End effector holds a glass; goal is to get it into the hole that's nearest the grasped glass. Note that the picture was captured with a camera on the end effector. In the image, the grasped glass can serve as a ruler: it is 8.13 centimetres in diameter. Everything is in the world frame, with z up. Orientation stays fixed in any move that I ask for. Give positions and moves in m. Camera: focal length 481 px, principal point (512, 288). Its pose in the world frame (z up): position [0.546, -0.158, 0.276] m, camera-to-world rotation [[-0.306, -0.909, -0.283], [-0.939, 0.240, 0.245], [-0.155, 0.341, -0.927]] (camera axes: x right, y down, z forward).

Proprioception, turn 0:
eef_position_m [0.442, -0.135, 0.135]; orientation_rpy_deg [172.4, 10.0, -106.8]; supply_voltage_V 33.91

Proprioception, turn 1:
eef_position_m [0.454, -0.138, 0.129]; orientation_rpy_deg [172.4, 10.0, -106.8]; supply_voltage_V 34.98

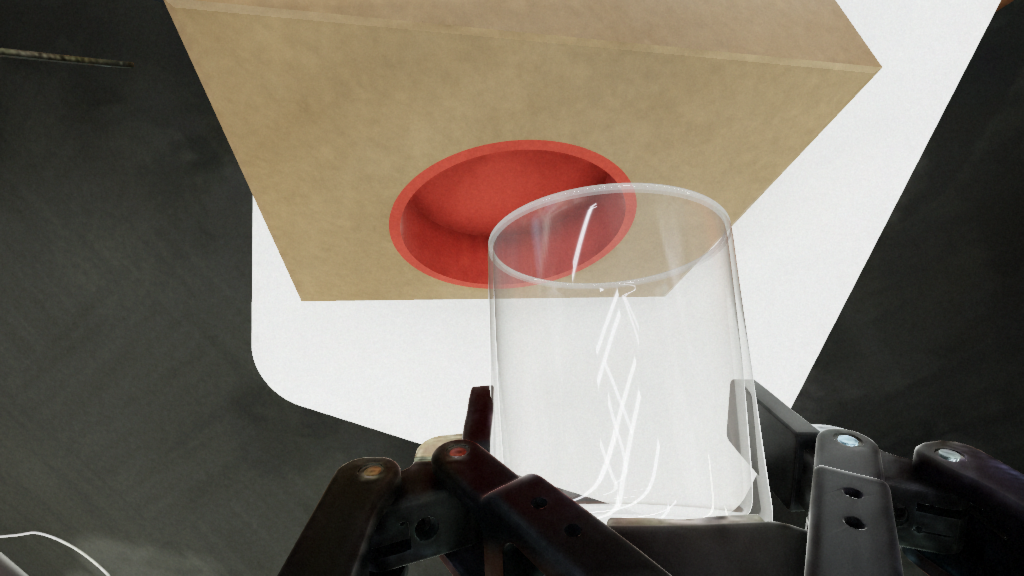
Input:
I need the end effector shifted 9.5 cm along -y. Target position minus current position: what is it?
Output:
[0.000, -0.095, 0.000]
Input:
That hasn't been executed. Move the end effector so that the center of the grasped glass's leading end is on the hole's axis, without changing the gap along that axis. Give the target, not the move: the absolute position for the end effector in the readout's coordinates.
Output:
[0.457, -0.107, 0.131]
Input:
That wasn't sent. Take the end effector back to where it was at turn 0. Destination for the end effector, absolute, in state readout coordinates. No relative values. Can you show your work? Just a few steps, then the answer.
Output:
Now at [0.454, -0.138, 0.129]
Move by [-0.012, 0.003, 0.006]
x: 0.454 - 0.012 = 0.442
y: -0.138 + 0.003 = -0.135
z: 0.129 + 0.006 = 0.135
Answer: [0.442, -0.135, 0.135]
